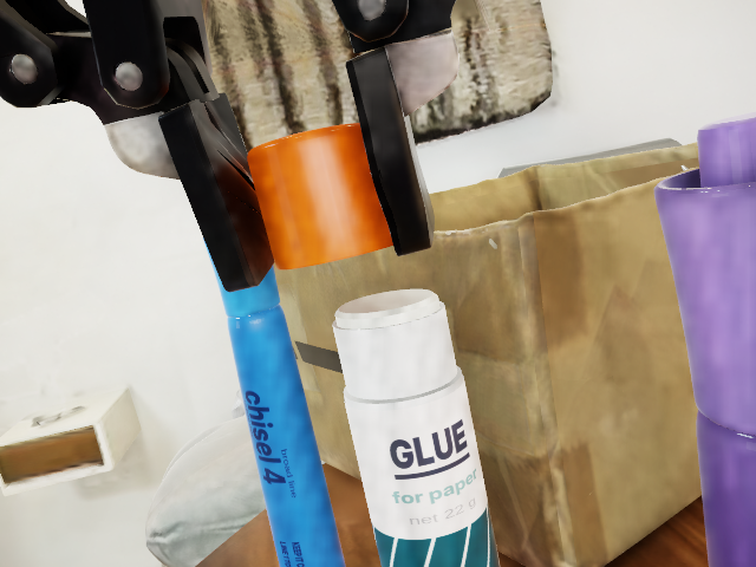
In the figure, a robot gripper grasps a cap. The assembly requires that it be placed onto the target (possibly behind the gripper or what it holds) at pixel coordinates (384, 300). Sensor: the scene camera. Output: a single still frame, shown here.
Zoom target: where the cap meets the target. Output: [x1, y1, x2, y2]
[200, 40, 490, 330]
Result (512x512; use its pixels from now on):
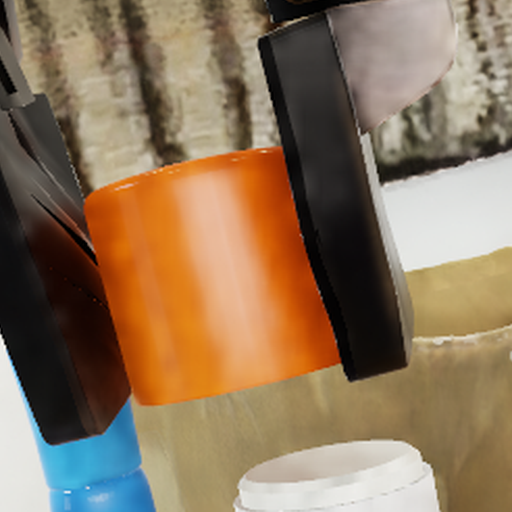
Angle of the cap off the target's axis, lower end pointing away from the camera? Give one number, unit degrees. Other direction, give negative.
-2
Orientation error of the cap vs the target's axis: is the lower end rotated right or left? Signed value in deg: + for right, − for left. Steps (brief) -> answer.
Lower end at (247, 379)
20 mm back along its center line: (209, 215)
If it were straight, that would be at (213, 213)
The difference has a component of 4.5 px left
At about 8.45 px/mm, that's 4.5 / 8.45 = 0.5 mm
Its top leans asin(0.5 / 20) = 1° that way, so its lower end points right
Final answer: +1
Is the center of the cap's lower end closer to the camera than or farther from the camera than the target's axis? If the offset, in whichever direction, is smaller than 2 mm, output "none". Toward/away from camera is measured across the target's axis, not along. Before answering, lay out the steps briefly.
Lower end at (247, 379), target at (325, 459)
Gap along the axis ≈ 11.7 mm
Pushed straight on, it lands at (266, 473)
Its miss has a component of 1.2 px closer to the camera
Scale that way ≈ 1.53 px/mm
Offset = 1.2 / 1.53 = 0.8 mm
Final answer: none
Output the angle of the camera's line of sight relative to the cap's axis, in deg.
86°
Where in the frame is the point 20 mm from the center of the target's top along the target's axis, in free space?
(293, 299)
